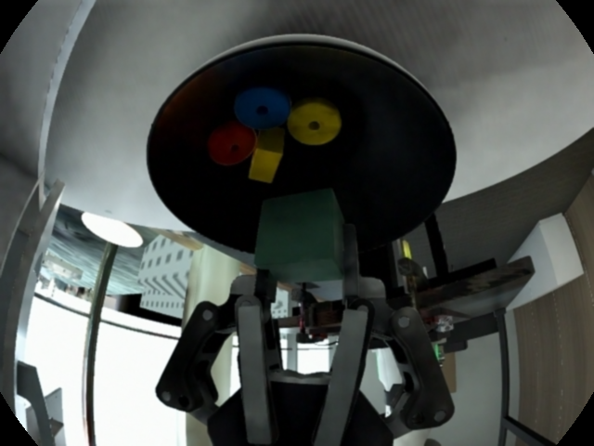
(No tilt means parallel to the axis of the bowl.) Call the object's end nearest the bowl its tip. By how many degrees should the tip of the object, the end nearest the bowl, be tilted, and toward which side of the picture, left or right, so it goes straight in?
2° to the left
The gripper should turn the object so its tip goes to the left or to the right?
So the tip goes to the left.
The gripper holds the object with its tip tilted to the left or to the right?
The tip is tilted to the right.
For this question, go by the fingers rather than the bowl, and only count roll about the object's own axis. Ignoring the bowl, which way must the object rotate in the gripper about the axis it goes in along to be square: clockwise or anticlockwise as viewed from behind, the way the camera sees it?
clockwise
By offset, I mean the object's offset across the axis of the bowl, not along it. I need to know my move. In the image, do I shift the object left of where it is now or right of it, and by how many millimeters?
Left of it, 3 mm
